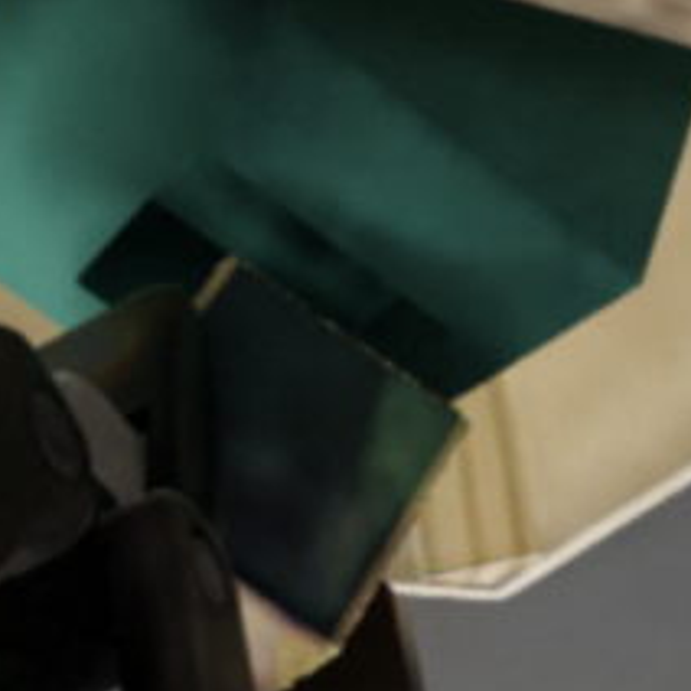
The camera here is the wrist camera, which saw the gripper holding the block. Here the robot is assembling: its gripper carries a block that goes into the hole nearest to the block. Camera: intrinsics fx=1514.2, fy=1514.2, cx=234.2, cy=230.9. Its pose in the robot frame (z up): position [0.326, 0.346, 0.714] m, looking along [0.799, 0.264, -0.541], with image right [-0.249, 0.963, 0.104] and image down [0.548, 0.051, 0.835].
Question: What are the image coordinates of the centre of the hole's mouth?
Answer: x=252, y=305

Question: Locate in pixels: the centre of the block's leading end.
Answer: x=311, y=387

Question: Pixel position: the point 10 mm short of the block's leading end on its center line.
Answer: x=263, y=459

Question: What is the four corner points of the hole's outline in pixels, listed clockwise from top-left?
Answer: x=198, y=143, x=454, y=332, x=296, y=440, x=73, y=281

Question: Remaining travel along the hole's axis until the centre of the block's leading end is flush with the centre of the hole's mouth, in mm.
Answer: 4.8 mm

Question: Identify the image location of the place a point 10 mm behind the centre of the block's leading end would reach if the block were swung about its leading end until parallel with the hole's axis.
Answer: x=276, y=460

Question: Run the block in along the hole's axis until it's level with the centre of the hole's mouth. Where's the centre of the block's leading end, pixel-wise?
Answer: x=326, y=354

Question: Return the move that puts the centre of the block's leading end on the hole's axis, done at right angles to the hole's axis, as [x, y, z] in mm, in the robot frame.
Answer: [-1.5, -8.3, -4.8]

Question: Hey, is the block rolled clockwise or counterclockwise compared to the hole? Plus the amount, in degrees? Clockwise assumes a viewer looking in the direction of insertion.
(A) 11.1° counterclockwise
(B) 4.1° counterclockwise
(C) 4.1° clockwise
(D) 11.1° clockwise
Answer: A

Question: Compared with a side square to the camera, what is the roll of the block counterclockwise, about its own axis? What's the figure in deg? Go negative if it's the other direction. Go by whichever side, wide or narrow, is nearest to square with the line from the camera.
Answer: -1.9

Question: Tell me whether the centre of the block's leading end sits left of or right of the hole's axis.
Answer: right

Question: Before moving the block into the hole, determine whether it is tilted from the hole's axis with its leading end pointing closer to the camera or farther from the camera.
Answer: closer

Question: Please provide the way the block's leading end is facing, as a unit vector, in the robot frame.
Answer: [-0.11, 0.60, -0.80]

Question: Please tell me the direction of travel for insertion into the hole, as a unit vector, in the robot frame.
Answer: [0.03, 0.50, -0.86]

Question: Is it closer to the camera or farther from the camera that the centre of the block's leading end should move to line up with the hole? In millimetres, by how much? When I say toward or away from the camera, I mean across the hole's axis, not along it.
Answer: 1.7 mm closer

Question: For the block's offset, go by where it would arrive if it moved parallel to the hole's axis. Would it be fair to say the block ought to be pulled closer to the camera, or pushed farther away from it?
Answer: pulled

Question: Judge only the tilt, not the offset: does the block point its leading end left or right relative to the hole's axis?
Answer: right
